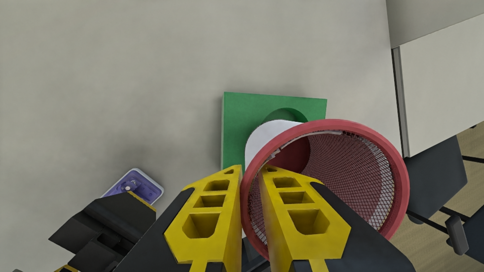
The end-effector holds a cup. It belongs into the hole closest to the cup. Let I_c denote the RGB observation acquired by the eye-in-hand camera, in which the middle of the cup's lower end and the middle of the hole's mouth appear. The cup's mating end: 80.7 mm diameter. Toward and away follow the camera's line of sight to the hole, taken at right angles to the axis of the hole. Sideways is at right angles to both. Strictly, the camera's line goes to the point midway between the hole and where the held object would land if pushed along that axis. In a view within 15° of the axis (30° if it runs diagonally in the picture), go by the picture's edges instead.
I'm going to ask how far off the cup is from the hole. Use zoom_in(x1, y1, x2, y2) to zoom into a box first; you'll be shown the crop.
zoom_in(190, 70, 330, 210)
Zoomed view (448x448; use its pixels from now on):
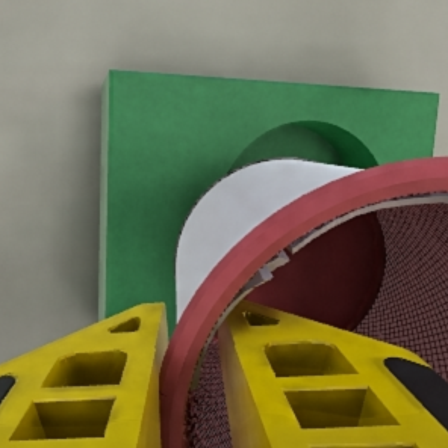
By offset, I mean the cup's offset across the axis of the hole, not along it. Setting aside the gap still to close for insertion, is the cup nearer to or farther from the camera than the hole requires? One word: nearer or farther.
nearer
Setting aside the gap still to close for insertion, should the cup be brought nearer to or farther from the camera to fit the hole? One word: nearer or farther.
farther
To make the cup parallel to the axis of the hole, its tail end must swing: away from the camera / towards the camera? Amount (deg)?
9° away
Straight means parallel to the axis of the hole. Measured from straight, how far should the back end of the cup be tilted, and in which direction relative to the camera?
9°, away from the camera
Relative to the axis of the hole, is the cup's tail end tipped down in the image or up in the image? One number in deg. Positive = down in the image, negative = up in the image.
7
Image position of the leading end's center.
(279, 262)
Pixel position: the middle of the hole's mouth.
(305, 215)
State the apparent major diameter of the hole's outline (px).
187
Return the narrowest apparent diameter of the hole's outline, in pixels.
168
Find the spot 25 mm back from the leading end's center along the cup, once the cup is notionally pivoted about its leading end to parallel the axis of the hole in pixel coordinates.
(314, 281)
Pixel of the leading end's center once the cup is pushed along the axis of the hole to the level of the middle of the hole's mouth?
(248, 246)
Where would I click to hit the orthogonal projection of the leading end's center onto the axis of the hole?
(345, 227)
